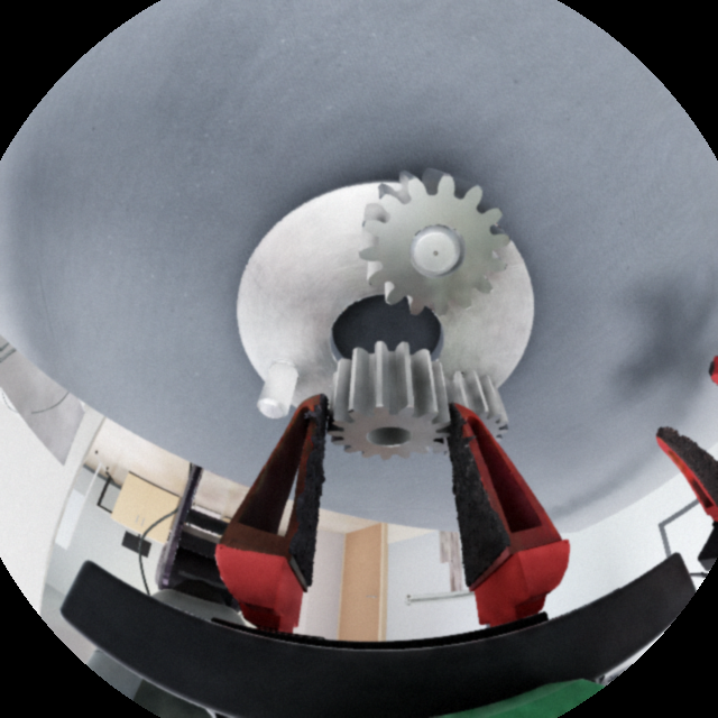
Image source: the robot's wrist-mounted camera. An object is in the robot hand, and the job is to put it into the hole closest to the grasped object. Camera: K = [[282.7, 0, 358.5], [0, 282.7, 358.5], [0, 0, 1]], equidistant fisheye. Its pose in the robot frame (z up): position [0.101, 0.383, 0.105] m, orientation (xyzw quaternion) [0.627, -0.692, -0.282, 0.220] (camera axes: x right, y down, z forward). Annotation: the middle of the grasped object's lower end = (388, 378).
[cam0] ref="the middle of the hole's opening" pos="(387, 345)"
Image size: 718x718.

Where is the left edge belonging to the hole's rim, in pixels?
(330, 347)

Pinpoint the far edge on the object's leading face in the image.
(389, 407)

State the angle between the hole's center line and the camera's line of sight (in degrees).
39°

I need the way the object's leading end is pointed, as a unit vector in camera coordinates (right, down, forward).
[0.05, -0.75, 0.66]

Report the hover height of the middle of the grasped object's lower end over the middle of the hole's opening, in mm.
20.6 mm

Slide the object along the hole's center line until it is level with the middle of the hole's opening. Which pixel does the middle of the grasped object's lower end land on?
(387, 345)

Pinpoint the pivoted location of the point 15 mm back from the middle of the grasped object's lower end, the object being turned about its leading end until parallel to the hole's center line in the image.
(389, 409)

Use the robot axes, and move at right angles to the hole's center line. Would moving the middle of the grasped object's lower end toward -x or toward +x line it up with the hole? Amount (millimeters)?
0.0 mm

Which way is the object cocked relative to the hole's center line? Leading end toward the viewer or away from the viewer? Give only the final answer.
Toward

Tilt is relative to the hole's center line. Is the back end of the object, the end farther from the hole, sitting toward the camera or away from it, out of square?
Away from it

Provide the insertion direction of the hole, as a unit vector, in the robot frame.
[0.00, 0.00, -1.00]

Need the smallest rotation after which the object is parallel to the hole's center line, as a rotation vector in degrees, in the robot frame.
[1, 7, 0]

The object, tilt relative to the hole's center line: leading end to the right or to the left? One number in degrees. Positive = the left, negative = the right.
-1

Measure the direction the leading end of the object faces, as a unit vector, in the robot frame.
[0.12, -0.01, -0.99]
